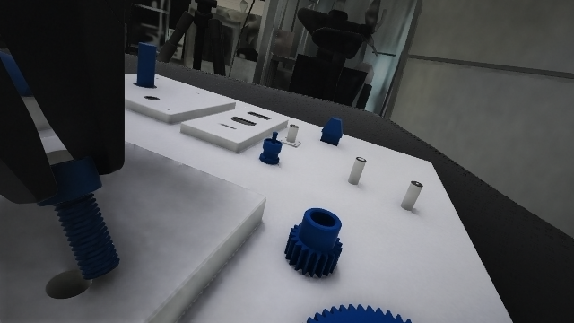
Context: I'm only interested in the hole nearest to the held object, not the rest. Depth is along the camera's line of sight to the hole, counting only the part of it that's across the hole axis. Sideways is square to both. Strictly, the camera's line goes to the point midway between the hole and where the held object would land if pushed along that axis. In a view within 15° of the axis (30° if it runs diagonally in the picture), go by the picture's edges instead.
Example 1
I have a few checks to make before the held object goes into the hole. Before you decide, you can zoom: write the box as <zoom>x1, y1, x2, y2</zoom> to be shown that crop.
<zoom>0, 113, 210, 323</zoom>
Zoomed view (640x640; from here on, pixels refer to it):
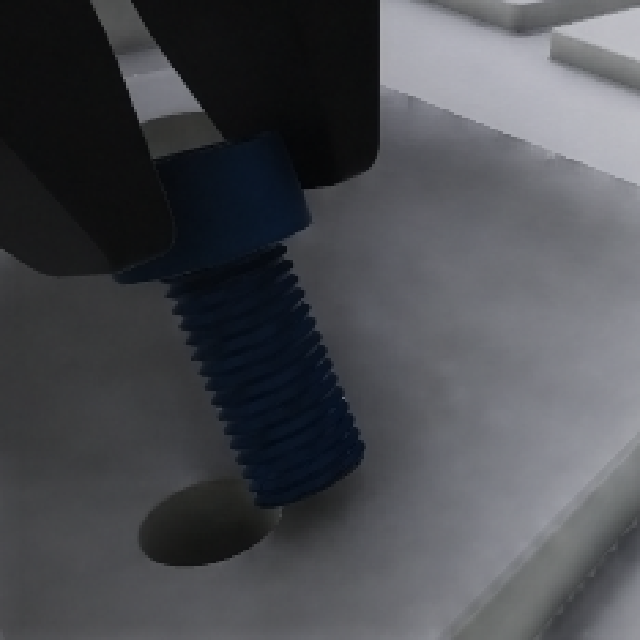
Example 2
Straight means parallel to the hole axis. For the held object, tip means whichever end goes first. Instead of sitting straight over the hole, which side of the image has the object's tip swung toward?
Right
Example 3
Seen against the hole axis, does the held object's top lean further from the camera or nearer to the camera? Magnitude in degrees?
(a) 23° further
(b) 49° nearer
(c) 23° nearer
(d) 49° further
a
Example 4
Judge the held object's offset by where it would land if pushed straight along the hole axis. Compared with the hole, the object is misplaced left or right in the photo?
Right
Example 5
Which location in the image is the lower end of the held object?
(313, 477)
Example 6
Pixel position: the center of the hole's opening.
(213, 518)
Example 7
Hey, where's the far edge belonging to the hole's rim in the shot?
(214, 478)
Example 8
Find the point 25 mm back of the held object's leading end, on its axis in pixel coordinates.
(195, 192)
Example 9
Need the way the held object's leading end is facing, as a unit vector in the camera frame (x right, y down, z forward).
[0.22, 0.95, 0.21]
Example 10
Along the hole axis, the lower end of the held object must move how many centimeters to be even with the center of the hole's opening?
0.35 cm
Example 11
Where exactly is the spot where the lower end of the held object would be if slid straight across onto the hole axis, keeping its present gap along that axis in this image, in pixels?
(211, 485)
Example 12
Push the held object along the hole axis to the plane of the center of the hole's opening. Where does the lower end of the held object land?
(312, 509)
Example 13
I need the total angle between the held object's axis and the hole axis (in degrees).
28°
